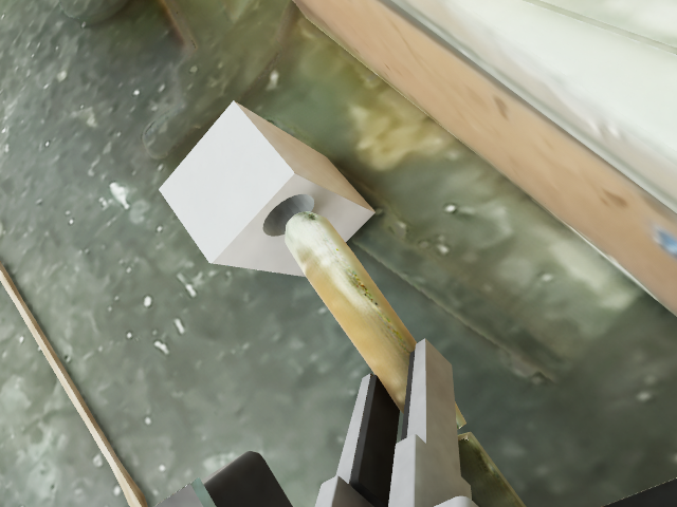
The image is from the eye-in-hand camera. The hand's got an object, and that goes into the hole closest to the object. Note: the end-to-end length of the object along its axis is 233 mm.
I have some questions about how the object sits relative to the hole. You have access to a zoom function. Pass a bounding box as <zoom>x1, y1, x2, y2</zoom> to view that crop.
<zoom>210, 200, 430, 420</zoom>
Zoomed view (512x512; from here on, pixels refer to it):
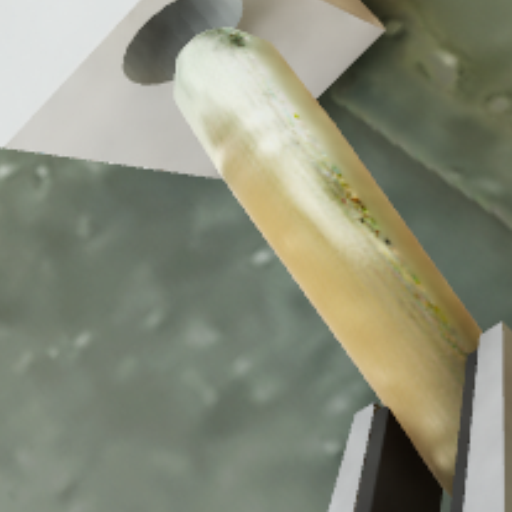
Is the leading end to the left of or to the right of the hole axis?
Right
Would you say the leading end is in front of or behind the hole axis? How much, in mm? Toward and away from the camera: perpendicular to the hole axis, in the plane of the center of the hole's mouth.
2.1 mm behind
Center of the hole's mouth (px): [183, 37]
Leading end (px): [207, 47]
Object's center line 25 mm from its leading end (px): [287, 162]
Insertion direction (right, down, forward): [-0.59, -0.72, 0.37]
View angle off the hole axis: 61.9°
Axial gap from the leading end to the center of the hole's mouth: 3.2 mm
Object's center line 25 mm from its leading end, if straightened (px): [296, 156]
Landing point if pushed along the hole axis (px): [196, 34]
